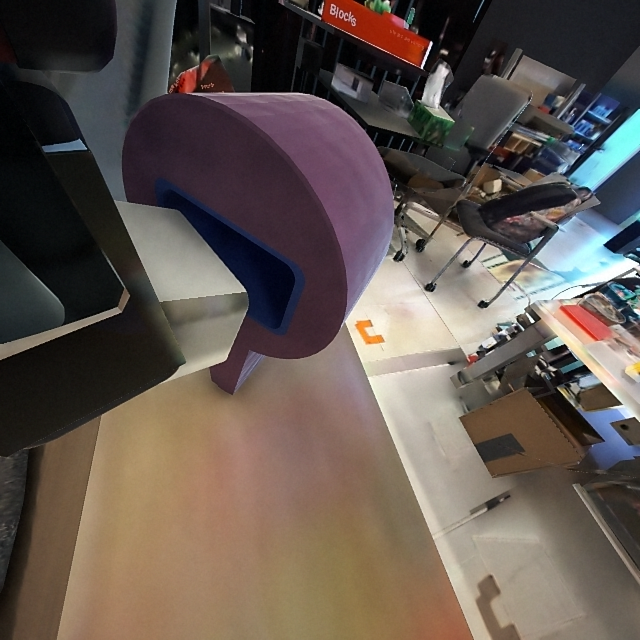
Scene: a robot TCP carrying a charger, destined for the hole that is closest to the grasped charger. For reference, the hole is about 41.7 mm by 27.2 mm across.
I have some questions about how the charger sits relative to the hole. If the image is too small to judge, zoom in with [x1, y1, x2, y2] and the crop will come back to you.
[30, 140, 350, 460]
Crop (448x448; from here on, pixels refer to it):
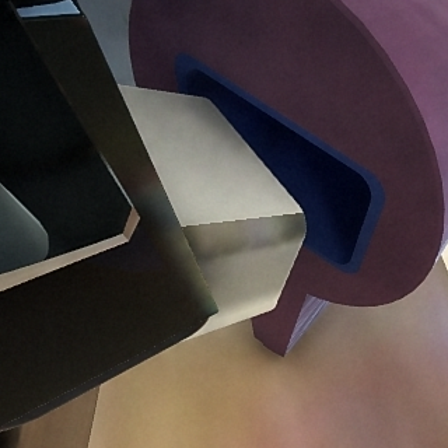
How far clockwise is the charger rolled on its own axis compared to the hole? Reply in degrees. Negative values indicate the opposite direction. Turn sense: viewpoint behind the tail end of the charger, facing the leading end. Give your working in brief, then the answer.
Across its leading end, its midline runs from [226, 248] to [253, 146]
Matched to the hole, that would run from [225, 247] to [254, 147]
So it's rolled about 1° counterclockwise
Answer: -1
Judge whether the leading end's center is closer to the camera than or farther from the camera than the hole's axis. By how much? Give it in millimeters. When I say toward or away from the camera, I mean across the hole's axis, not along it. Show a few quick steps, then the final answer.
Leading end at [238, 202], hole at [274, 178]
Gap along the axis ≈ 9.4 mm
Pushed straight in, it lands at [273, 178]
Its miss has a component of 1.2 px farther from the camera
Scale that way ≈ 2.85 px/mm
Offset = 1.2 / 2.85 = 0.4 mm
Answer: farther, 0.4 mm
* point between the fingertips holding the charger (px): [67, 236]
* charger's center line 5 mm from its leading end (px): [210, 204]
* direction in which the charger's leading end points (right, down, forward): [0.59, -0.18, 0.79]
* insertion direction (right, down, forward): [0.45, -0.60, 0.66]
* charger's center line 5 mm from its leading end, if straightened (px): [216, 216]
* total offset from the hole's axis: 0.4 mm
